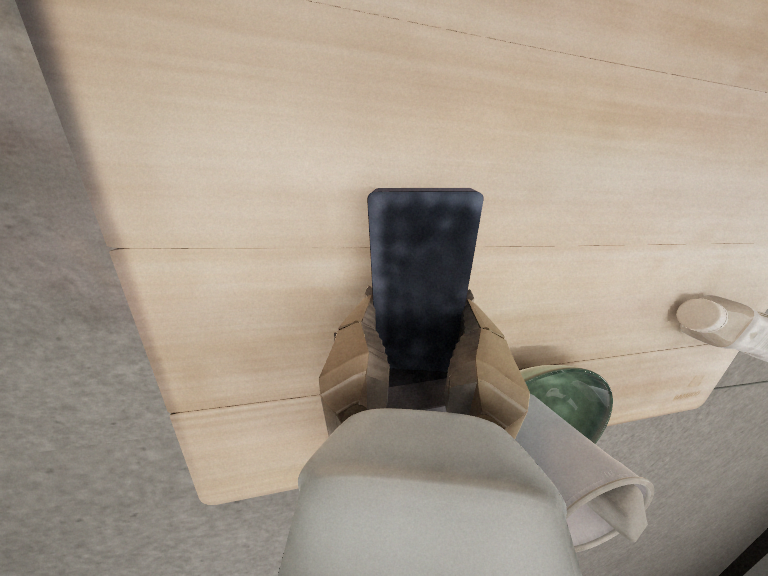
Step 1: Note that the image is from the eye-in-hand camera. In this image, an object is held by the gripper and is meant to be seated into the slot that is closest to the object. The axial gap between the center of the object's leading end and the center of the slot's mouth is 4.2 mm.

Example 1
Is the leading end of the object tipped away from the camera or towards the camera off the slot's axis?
away

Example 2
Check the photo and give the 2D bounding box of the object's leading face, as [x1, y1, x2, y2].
[378, 347, 452, 373]

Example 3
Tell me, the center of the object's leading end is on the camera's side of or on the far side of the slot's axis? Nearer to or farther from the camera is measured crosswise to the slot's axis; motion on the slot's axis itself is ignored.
far side

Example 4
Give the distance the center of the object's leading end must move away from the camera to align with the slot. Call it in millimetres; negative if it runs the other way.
-7.8

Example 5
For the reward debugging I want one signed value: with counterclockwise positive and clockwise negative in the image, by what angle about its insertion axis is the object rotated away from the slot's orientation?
-18°

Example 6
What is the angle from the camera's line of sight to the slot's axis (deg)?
50°

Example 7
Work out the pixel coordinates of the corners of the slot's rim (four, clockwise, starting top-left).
(372, 363), (443, 353), (458, 376), (379, 388)

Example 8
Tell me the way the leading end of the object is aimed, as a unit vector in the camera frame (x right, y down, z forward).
[0.00, 0.90, 0.43]

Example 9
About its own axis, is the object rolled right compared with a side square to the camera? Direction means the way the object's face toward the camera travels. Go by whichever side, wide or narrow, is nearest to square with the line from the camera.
yes

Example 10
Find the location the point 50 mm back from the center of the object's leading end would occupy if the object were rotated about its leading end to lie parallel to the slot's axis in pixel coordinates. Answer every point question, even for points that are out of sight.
(418, 303)

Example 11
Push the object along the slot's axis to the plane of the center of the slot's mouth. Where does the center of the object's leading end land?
(414, 363)

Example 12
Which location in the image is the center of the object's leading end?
(414, 359)

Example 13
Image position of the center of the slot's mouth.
(414, 369)

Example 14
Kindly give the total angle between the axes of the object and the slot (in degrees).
3°
